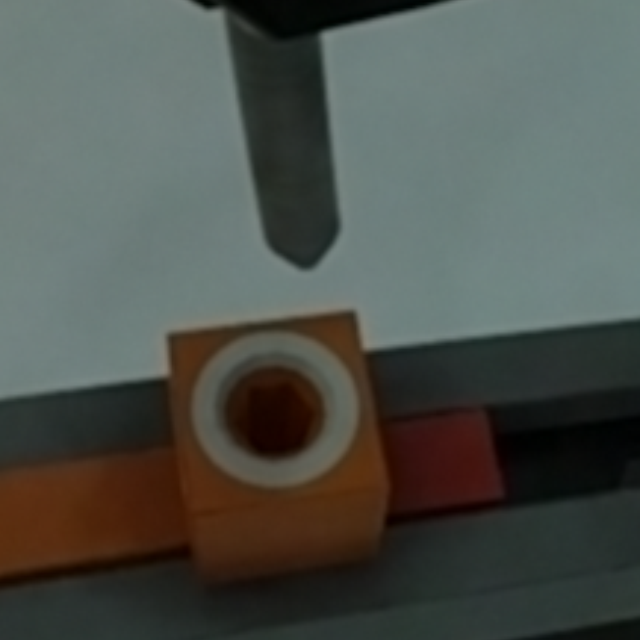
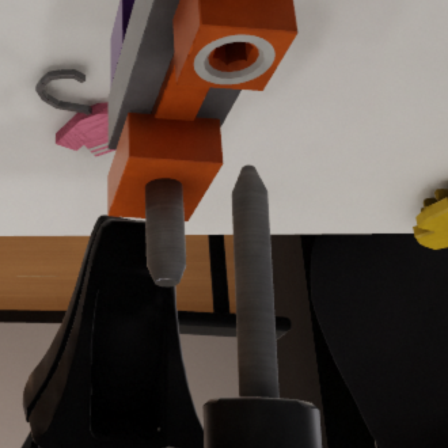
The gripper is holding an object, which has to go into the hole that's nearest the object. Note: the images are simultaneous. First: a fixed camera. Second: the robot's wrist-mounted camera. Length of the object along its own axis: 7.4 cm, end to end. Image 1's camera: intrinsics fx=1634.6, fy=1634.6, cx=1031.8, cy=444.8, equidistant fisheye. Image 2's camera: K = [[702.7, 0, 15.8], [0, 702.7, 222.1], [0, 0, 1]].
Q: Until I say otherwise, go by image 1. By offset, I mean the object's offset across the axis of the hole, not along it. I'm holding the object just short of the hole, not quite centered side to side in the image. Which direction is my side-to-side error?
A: Rightward.

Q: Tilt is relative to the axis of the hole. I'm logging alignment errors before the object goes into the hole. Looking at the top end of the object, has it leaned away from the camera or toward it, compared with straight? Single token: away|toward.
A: toward

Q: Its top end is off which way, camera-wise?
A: Toward the camera.

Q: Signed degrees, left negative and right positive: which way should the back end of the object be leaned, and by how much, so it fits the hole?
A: +7°

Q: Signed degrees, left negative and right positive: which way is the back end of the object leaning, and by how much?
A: -7°

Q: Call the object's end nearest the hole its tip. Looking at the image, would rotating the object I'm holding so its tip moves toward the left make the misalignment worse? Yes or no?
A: No
